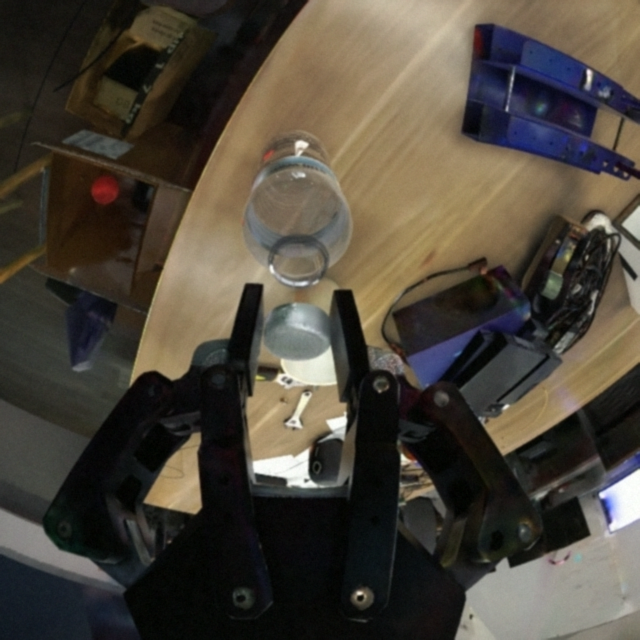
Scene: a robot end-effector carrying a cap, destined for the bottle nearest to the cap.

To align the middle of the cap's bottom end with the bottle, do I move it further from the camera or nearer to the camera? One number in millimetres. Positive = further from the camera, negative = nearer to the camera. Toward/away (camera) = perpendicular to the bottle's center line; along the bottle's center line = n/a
-4

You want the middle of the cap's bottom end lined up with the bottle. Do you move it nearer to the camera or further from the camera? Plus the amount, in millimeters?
4 mm nearer

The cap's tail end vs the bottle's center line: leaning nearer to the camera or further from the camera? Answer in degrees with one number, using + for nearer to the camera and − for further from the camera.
-11.3

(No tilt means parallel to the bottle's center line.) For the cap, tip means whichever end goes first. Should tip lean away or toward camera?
away
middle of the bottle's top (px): [297, 272]
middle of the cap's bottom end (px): [297, 322]
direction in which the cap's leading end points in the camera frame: [-0.04, -0.83, 0.56]
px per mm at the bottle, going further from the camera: 1.8
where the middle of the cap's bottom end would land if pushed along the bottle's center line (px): [296, 280]
